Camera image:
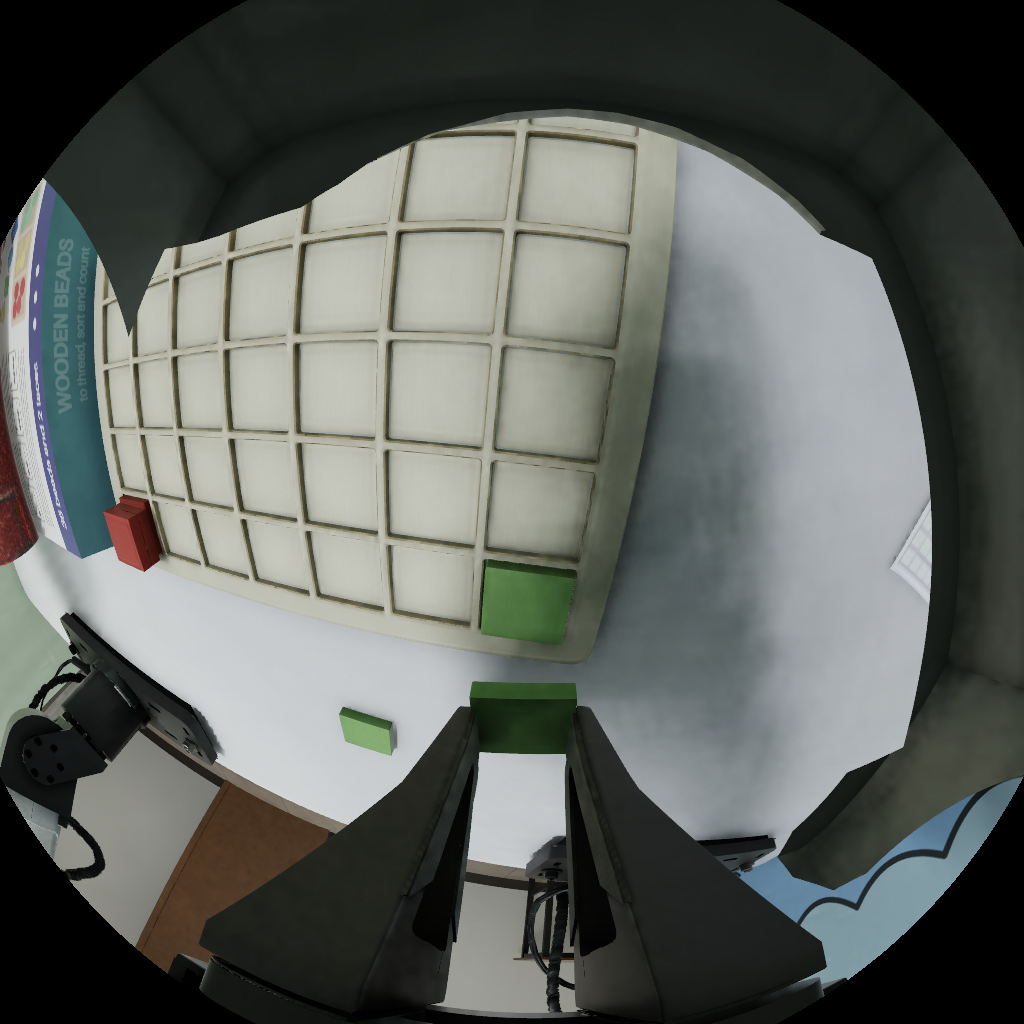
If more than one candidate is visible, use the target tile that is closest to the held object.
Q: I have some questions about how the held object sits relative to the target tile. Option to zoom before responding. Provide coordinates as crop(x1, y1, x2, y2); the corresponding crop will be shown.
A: crop(360, 510, 640, 790)
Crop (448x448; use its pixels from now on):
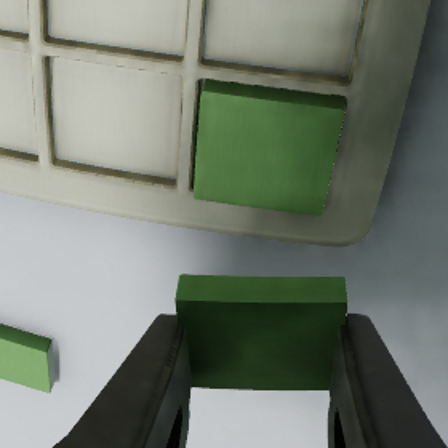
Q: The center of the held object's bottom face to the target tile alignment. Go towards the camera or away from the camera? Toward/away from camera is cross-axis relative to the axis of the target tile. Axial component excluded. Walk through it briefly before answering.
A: Leading end at [261, 325], target tile at [264, 158]
Gap along the axis ≈ 26.6 mm
Pushed straight on, it lands at [272, 217]
Its miss has a component of 57.9 px away from the camera
Scale that way ≈ 4.02 px/mm
Offset = 57.9 / 4.02 = 14.4 mm
Answer: Towards
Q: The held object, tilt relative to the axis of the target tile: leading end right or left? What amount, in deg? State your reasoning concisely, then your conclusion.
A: Leading end at [261, 325]
10 mm back along its center line: [260, 375]
If it were straight, that would be at [256, 374]
The difference has a component of 3.5 px right
At about 6.63 px/mm, that's 3.5 / 6.63 = 0.5 mm
Its tail end leans asin(0.5 / 10) = 3° that way, so its leading end points left
Answer: Left, 3°
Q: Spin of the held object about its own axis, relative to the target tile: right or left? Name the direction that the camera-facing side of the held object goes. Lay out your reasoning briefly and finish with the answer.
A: Across its leading end, its midline runs from [184, 322] to [339, 325]
Matched to the target tile, that would run from [184, 317] to [338, 330]
So it's rolled about 6° left
Answer: Left
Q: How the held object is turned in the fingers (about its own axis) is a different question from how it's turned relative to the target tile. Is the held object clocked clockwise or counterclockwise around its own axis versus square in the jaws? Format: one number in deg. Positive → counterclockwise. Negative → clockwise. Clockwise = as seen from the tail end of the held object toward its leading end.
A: +1
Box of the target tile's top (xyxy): [191, 90, 346, 217]
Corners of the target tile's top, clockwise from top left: [199, 90], [346, 109], [322, 217], [191, 199]
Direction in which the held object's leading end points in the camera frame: [0.05, -0.40, 0.91]
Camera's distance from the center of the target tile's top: 11.6 cm
